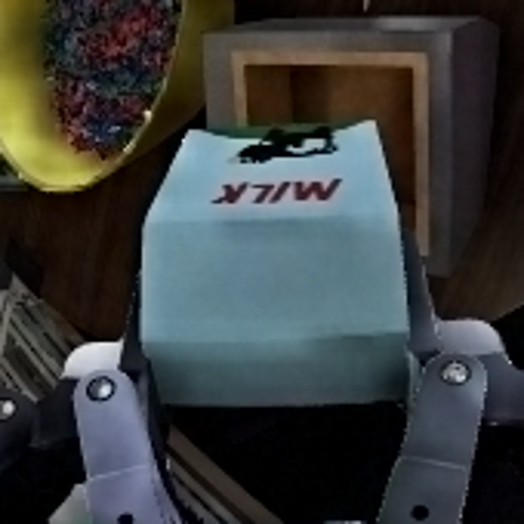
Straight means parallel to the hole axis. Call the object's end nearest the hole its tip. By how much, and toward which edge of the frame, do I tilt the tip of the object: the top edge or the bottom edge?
7° toward the bottom edge
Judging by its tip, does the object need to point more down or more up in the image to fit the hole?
down
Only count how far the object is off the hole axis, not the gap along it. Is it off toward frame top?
No
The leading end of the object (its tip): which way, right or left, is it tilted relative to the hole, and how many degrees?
Left, 23°
